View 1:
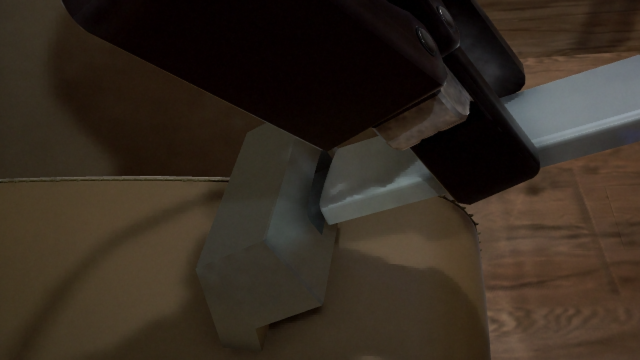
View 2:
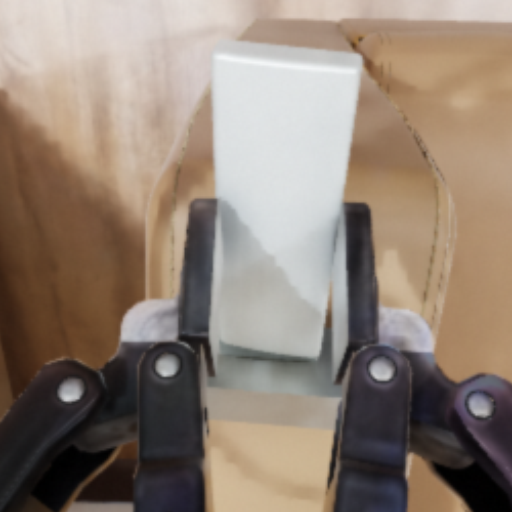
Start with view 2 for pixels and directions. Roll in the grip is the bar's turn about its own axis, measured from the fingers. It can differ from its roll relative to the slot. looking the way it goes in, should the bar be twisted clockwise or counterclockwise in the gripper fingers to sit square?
counterclockwise
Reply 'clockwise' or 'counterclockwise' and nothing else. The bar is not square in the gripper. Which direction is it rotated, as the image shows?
clockwise
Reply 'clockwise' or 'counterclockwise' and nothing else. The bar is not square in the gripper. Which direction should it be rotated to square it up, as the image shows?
counterclockwise
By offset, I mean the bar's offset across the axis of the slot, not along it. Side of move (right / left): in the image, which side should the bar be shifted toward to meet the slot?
Left
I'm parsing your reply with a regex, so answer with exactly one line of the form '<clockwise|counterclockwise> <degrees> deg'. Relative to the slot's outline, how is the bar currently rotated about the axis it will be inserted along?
clockwise 6 deg
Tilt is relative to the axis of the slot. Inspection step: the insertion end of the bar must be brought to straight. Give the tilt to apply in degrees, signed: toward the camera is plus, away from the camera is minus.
-8°
